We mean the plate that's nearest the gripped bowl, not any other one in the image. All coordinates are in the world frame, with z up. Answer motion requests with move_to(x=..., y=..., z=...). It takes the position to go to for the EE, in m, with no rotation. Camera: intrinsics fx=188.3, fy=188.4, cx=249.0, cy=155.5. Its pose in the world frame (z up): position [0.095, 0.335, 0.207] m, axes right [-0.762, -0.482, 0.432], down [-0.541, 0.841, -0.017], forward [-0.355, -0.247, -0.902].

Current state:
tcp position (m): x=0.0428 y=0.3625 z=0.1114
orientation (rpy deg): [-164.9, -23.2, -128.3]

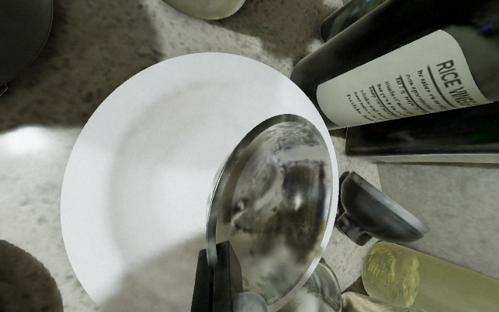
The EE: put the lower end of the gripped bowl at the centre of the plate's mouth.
move_to(x=0.0436, y=0.3629, z=0.0908)

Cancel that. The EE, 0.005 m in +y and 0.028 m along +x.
move_to(x=0.0708, y=0.3675, z=0.1114)

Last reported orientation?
[-164.9, -23.2, -128.3]
